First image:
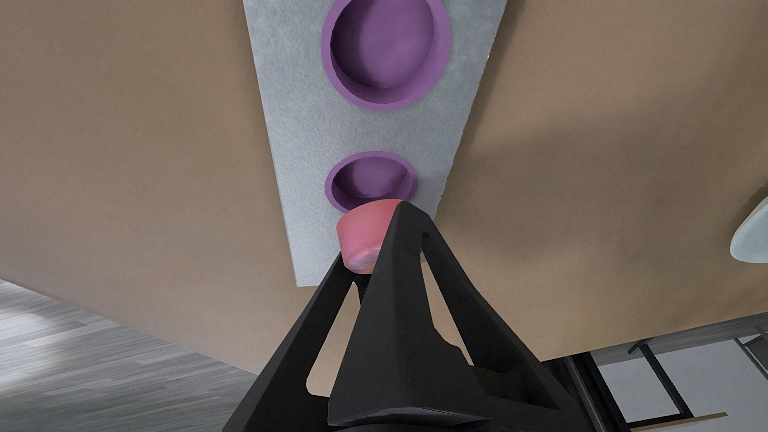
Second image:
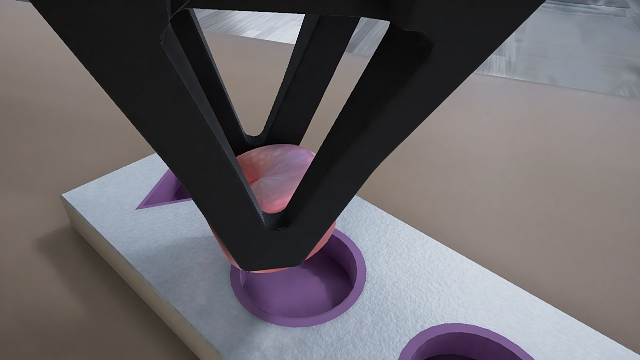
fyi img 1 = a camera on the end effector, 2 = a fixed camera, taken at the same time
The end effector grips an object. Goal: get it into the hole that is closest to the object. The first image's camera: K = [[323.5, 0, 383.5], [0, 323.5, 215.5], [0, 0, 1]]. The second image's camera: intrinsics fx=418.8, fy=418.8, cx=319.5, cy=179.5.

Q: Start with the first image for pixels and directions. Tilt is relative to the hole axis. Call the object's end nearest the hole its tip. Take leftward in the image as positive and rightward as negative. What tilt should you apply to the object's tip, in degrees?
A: -7.5°
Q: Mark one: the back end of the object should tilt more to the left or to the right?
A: left
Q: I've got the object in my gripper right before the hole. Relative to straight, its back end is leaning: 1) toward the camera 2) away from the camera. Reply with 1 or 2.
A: 2
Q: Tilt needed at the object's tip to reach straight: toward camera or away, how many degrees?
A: Away, 13.5°
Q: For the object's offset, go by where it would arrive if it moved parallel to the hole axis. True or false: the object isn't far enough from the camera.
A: False
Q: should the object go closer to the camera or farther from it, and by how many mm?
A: closer to the camera, 7.2 mm
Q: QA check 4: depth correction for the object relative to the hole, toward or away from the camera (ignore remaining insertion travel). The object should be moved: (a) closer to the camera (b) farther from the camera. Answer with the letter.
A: a
